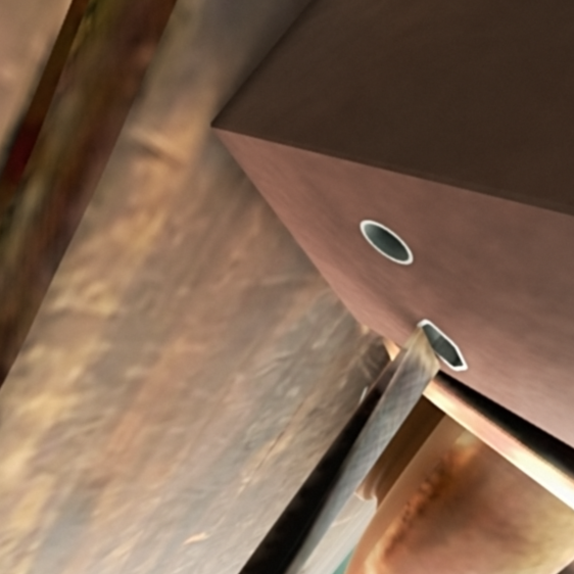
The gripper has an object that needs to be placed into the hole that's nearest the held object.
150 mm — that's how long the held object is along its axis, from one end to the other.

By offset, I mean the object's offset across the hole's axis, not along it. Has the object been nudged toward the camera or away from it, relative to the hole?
Away from it

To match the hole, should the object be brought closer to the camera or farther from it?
Closer

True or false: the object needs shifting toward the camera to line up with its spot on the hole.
True

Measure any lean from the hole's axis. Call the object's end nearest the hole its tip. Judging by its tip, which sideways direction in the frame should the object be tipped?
Right

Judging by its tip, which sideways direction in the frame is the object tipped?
Left

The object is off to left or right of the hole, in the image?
Left

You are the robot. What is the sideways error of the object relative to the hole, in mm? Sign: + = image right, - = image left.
-1.7 mm

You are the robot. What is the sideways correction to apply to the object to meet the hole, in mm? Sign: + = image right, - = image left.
+1.7 mm

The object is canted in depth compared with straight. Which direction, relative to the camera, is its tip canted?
Away from the camera
